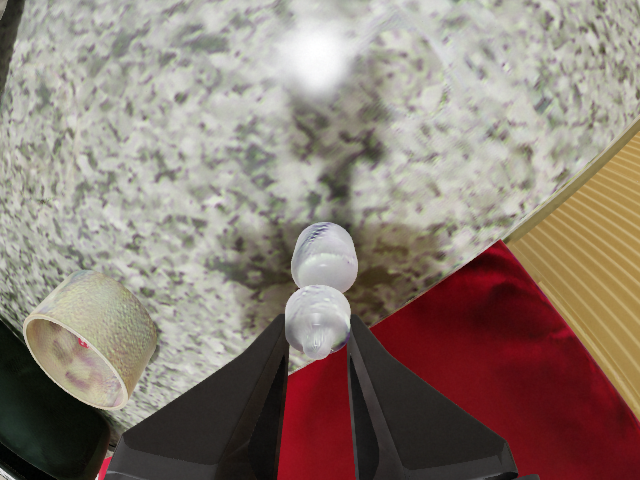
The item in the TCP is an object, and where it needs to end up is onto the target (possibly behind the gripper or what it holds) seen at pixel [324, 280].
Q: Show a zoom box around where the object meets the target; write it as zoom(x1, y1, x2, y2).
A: zoom(220, 180, 400, 360)
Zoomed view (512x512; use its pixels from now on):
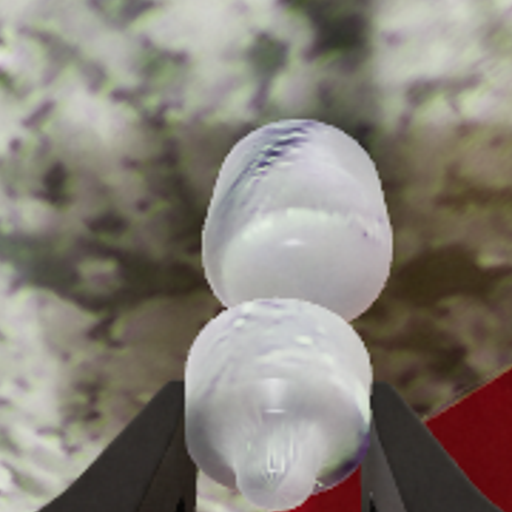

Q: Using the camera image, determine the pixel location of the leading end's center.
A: [279, 367]

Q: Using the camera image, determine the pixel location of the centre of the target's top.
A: [296, 285]

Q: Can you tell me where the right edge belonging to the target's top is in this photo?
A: [355, 286]

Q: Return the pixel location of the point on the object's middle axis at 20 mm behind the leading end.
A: [275, 485]

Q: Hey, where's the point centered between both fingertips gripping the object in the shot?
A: [279, 417]

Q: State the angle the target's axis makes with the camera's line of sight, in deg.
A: 33°

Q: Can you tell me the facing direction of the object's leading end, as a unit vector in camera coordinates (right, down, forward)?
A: [0.01, -0.48, 0.88]

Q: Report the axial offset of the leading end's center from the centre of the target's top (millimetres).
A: 22 mm

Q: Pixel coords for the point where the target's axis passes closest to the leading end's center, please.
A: [294, 379]

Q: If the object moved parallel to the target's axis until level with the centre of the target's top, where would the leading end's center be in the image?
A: [283, 273]

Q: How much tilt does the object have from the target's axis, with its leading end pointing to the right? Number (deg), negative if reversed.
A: -1

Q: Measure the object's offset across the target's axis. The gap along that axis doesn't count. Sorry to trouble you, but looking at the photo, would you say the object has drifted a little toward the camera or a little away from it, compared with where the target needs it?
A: toward

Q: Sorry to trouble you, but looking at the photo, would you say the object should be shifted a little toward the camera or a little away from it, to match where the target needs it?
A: away

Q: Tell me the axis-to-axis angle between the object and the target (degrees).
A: 2°
